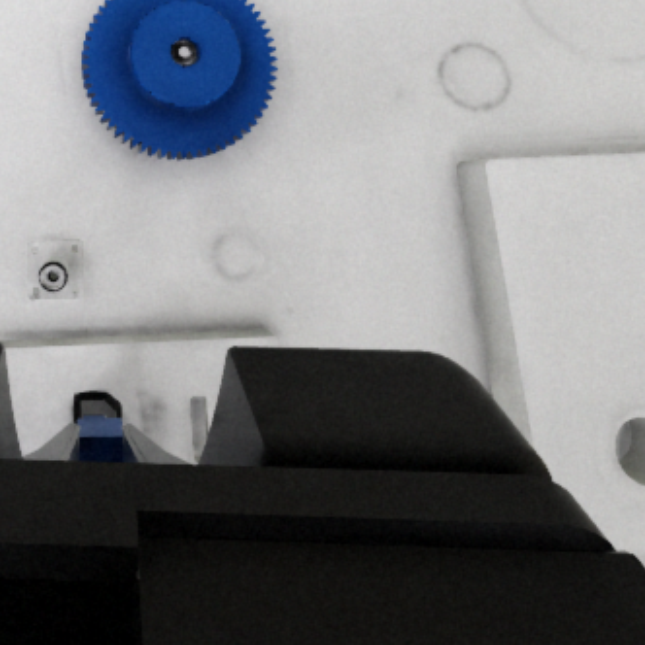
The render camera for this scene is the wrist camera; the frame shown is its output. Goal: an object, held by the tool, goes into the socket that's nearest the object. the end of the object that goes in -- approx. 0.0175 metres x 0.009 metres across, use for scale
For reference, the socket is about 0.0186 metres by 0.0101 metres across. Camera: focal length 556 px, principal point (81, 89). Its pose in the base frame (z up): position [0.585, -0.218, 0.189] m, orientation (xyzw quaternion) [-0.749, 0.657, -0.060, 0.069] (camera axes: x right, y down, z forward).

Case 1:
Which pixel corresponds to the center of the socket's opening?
(99, 435)

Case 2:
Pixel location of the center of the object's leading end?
(100, 449)

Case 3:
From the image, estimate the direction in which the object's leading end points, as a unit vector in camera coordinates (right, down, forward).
[0.02, 0.27, 0.96]

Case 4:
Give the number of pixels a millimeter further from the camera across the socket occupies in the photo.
3.9

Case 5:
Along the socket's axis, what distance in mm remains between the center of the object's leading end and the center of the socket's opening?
4.2 mm

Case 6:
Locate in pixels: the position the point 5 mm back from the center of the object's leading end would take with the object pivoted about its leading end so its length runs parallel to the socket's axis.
(100, 457)

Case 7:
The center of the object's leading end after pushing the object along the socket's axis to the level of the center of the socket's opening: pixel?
(99, 442)

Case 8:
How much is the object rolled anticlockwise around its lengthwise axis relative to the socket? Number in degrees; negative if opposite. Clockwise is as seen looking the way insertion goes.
-1

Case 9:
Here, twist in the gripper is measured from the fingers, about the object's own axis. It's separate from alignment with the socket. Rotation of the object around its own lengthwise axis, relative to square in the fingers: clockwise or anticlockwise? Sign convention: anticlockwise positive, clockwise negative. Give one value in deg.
2

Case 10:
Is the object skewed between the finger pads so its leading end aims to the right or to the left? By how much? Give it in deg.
0°

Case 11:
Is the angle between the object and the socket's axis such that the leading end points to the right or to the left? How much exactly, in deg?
Right, 1°

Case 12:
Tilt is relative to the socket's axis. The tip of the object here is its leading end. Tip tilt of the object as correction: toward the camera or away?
As correction, the tip should be tilted 5° toward the camera.

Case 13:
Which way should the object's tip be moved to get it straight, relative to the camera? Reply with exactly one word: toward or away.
toward

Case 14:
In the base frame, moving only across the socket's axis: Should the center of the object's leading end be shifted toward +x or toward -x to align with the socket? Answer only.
+x

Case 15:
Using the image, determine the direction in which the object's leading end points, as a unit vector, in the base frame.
[-0.09, -0.03, -1.00]

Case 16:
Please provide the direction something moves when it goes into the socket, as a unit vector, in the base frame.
[0.00, 0.00, -1.00]

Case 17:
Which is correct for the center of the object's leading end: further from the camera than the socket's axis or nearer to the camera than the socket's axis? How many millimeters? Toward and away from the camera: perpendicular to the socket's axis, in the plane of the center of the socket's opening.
Further, 2.0 mm

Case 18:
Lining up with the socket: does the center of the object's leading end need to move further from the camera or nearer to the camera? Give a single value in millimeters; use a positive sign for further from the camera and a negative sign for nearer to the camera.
-2.0

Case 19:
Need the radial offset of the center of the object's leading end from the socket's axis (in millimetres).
2.0 mm
